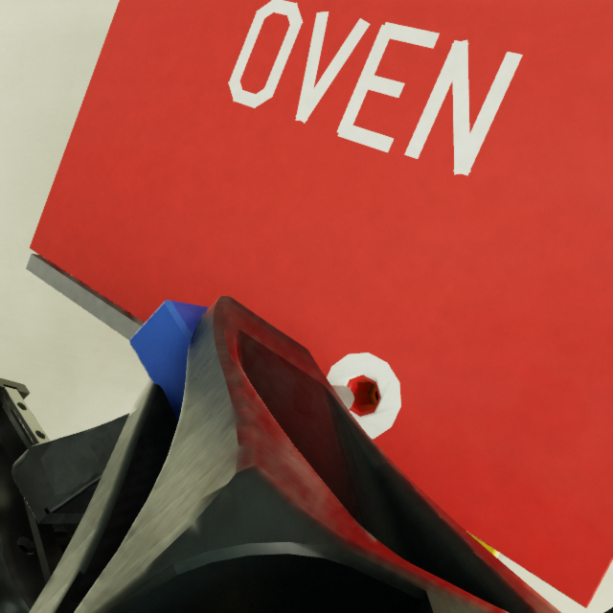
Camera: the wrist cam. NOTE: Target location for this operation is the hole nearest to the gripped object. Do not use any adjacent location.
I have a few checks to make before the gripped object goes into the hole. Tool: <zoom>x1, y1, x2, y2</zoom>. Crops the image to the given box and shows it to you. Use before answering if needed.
<zoom>310, 340, 410, 440</zoom>
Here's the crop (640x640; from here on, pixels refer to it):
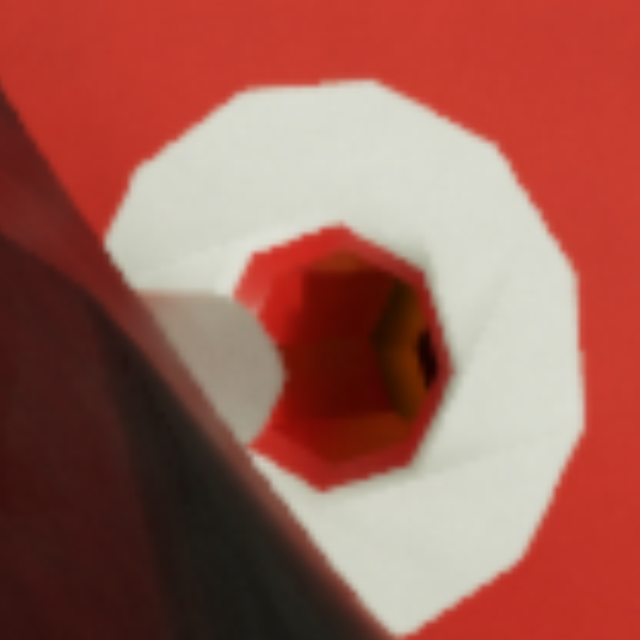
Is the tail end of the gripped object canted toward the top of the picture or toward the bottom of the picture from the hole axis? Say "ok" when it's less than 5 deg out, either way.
ok
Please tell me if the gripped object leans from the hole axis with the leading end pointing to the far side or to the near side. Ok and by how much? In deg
1.4 deg to the far side
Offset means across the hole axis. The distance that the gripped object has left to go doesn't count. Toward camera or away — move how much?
1.6 mm toward the camera.
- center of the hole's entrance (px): [323, 358]
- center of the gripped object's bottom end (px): [260, 372]
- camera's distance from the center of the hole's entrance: 14.8 cm
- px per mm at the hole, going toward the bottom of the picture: 27.5
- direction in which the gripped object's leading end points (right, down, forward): [0.48, 0.11, 0.87]
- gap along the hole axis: 2.1 mm
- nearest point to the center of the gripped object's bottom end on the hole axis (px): [299, 359]
